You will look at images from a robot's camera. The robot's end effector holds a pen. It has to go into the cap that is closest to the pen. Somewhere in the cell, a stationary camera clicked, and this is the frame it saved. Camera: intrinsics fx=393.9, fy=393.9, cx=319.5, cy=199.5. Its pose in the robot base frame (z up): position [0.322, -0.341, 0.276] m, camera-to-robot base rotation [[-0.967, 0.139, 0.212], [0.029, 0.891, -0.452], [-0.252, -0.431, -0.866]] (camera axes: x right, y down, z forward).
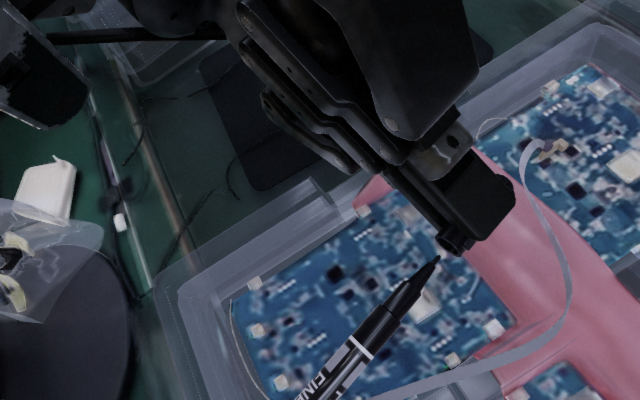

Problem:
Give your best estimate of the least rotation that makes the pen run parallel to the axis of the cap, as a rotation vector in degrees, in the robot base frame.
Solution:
[0, 0, -1]
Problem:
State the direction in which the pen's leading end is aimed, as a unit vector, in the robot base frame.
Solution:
[-0.72, -0.69, -0.02]
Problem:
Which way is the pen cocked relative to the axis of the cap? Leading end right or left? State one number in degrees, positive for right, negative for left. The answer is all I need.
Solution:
-0.7
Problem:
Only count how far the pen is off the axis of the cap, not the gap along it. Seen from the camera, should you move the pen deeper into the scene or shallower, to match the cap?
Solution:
Deeper
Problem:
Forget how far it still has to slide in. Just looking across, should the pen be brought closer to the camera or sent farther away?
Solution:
farther away
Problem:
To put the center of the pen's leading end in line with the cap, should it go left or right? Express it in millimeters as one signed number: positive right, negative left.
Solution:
-0.1
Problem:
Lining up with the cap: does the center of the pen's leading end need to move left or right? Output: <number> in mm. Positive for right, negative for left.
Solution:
-0.1
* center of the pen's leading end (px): (440, 255)
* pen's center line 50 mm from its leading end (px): (341, 370)
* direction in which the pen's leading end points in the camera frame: [0.68, -0.71, 0.18]
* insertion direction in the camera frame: [0.69, -0.70, 0.18]
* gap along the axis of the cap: 5.0 mm
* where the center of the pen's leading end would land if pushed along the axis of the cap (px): (449, 245)
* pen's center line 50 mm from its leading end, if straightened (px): (340, 368)
